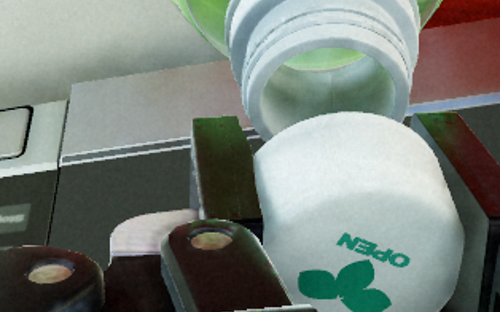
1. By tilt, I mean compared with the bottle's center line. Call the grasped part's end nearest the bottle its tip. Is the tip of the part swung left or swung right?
It's swung left.
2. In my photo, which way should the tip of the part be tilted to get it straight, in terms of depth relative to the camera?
Toward the camera
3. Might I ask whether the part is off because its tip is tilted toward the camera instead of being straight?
No
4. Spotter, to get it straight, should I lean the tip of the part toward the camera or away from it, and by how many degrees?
Toward the camera, 6°
